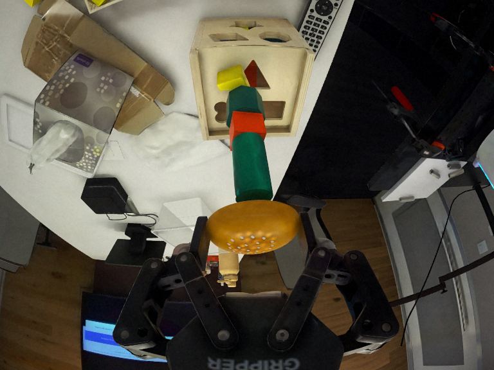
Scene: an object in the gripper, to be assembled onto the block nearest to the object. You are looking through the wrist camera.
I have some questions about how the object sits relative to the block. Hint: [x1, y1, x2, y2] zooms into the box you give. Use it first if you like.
[190, 140, 340, 290]
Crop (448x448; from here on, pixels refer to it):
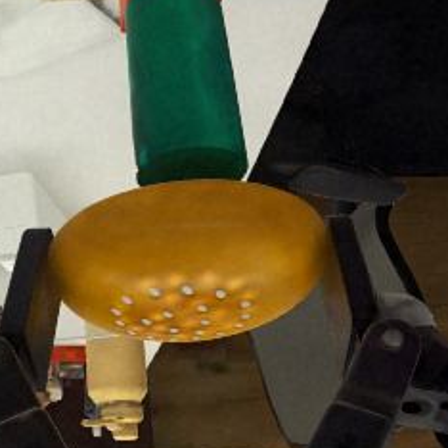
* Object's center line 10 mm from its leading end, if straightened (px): [191, 288]
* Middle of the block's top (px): [192, 176]

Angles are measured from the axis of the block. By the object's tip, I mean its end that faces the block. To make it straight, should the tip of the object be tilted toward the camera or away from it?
The tip should be tilted 5° toward the camera.

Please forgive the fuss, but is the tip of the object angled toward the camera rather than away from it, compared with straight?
No

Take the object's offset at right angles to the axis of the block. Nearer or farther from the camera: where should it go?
nearer

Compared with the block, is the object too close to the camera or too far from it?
Too far
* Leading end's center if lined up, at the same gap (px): [200, 246]
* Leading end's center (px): [187, 251]
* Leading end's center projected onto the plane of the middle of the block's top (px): [180, 182]

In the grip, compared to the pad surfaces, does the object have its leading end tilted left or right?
Left
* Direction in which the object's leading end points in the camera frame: [-0.07, -0.80, 0.60]

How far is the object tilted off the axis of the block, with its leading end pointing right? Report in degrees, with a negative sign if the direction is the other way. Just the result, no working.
0
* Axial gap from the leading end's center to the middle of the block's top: 2.0 cm
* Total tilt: 5 degrees
